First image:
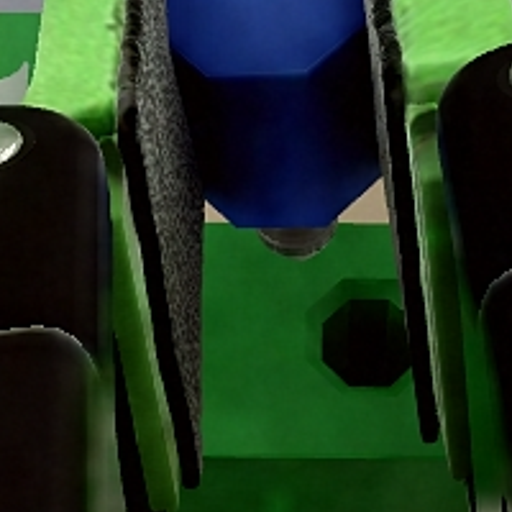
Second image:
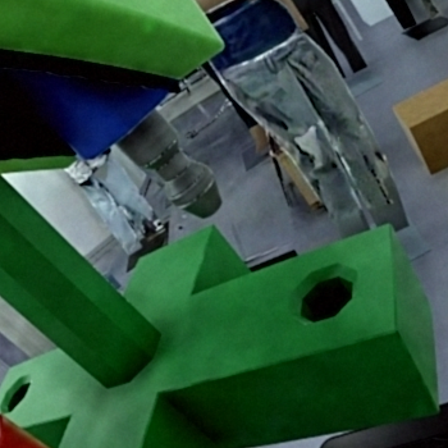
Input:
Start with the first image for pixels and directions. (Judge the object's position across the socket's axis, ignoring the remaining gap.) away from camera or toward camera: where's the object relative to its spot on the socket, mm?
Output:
toward camera, 1 mm

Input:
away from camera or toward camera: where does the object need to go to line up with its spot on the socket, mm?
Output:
away from camera, 1 mm

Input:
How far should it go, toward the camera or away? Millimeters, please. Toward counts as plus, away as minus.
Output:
-1 mm

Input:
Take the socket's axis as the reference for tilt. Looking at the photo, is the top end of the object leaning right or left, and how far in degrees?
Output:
Left, 3°

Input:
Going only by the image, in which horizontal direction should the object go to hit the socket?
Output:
Rightward

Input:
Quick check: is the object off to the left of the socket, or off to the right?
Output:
It's off to the left.

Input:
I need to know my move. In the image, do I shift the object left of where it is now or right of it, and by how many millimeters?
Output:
Right of it, 6 mm
